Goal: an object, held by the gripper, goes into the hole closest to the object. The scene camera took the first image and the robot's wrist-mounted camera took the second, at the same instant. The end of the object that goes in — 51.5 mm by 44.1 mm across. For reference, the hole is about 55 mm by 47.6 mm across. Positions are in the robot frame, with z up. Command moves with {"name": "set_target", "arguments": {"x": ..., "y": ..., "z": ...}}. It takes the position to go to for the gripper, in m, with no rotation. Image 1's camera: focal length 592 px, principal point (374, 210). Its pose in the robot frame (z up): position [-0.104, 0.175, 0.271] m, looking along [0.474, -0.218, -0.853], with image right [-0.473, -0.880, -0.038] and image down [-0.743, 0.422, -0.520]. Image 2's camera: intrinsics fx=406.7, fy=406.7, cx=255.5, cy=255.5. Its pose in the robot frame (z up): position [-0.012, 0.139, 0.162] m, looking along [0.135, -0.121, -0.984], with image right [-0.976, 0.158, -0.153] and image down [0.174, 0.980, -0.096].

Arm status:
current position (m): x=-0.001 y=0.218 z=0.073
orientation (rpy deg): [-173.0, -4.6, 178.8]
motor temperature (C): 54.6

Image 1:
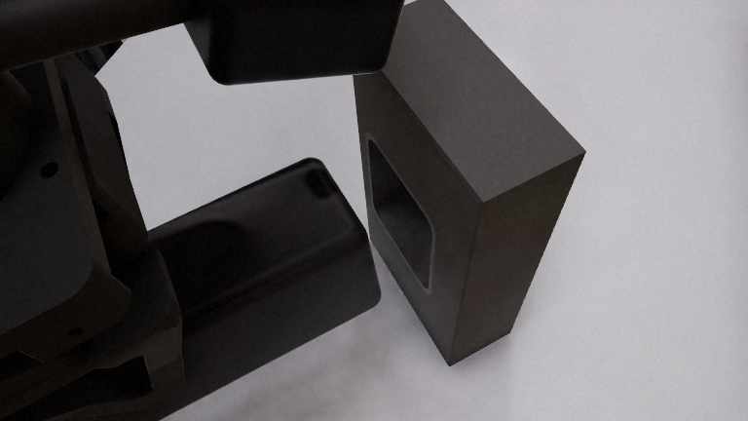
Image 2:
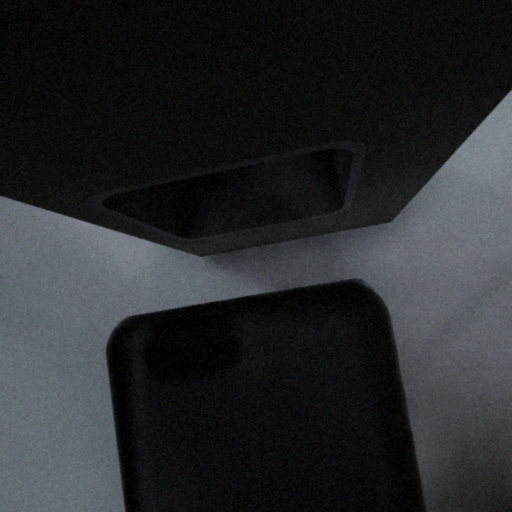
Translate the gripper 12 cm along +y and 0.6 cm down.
{"name": "set_target", "arguments": {"x": -0.001, "y": 0.338, "z": 0.067}}
